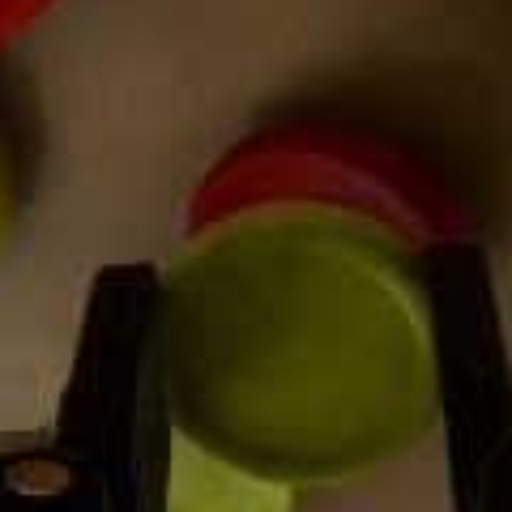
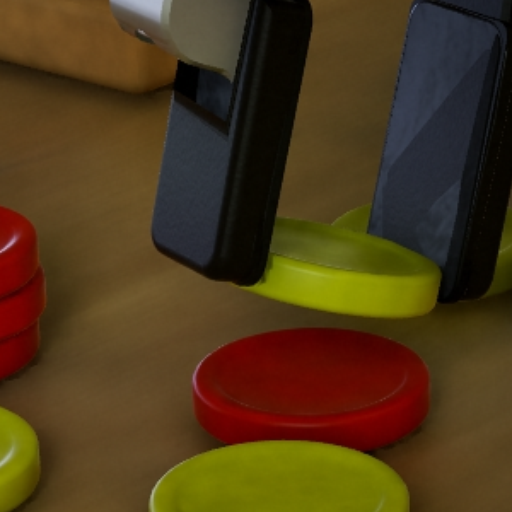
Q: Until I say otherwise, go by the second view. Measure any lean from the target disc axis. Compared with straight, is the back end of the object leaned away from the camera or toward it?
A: Away from the camera

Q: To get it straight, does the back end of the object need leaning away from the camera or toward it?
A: Toward the camera

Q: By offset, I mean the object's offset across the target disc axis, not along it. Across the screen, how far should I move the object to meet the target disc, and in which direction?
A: 1 mm to the left

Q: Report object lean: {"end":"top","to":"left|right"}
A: {"end":"top","to":"right"}

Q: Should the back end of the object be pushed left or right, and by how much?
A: Left, 12.8°

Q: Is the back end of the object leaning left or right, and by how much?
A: Right, 12.8°
